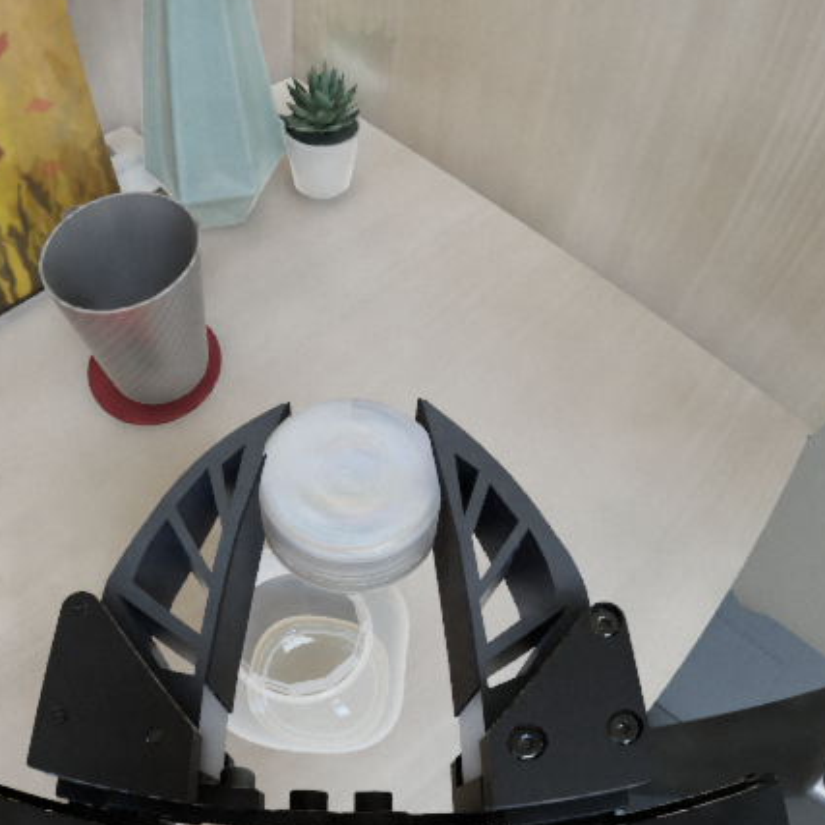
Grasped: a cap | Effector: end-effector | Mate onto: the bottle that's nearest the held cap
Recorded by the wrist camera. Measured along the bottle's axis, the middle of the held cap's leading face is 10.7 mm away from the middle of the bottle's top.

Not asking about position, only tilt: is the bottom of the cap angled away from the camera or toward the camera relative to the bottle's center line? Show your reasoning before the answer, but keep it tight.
Bottom at [350, 512]
20 mm back along its center line: [350, 470]
If it were straight, that would be at [351, 478]
The difference has a component of 8.1 px away from the camera
At about 4.42 px/mm, that's 8.1 / 4.42 = 1.8 mm
Its top leans asin(1.8 / 20) = 5° that way, so its bottom points toward the camera
Answer: Toward
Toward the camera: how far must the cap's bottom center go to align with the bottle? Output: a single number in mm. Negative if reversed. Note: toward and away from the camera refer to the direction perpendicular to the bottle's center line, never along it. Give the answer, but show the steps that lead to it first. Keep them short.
Bottom at [350, 512], bottle at [291, 617]
Gap along the axis ≈ 10.7 mm
Pushed straight on, it lands at [350, 527]
Its miss has a component of 83.8 px away from the camera
Scale that way ≈ 3.92 px/mm
Offset = 83.8 / 3.92 = 21.4 mm
Answer: +21.4
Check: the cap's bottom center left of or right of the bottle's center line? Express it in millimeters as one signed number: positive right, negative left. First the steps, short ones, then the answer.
Bottom at [350, 512], bottle at [291, 617]
Gap along the axis ≈ 10.7 mm
Pushed straight on, it lands at [350, 527]
Its miss has a component of 70.1 px right
Scale that way ≈ 4.23 px/mm
Offset = 70.1 / 4.23 = 16.6 mm
Answer: +16.6
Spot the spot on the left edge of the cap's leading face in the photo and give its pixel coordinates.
[261, 521]
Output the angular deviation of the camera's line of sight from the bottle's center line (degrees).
12
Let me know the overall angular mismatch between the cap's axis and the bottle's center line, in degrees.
5
